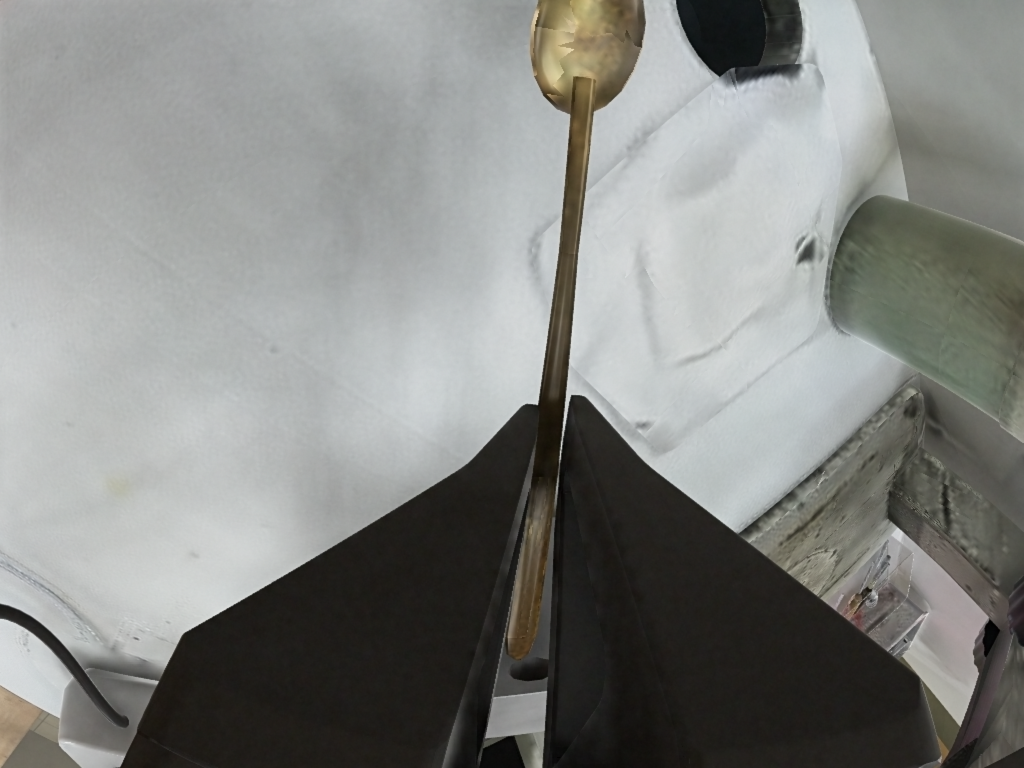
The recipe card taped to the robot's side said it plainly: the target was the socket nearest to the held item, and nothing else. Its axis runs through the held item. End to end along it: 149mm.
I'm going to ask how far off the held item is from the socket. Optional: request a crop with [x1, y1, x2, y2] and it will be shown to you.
[450, 560, 610, 720]
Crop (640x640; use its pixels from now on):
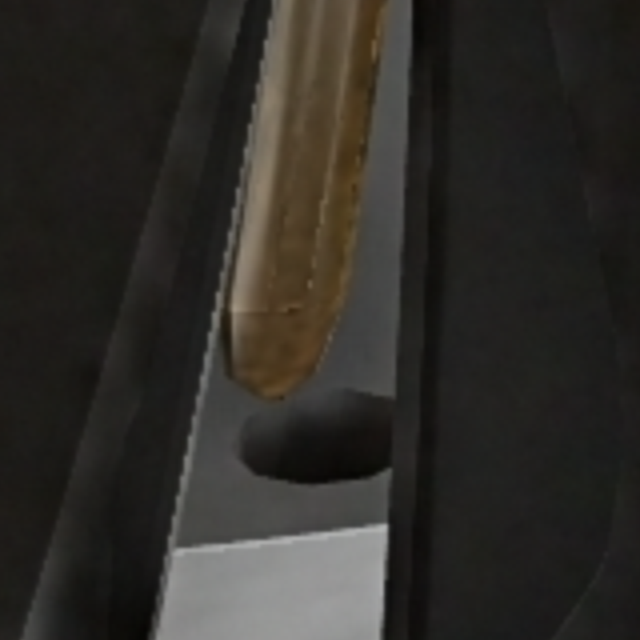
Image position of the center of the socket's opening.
(329, 436)
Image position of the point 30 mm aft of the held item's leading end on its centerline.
(317, 66)
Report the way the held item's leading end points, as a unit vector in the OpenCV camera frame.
[-0.08, 0.93, 0.35]
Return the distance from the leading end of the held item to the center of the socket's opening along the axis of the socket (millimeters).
5.2 mm
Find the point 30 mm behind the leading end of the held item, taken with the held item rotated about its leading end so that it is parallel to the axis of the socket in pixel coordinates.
(317, 119)
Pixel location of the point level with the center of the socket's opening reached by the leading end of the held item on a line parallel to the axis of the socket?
(262, 428)
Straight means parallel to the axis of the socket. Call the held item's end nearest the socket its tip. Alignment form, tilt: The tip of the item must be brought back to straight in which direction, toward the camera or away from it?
The tip must be brought back 8° away from the camera.
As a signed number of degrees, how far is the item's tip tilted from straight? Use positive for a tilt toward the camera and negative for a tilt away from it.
+8°
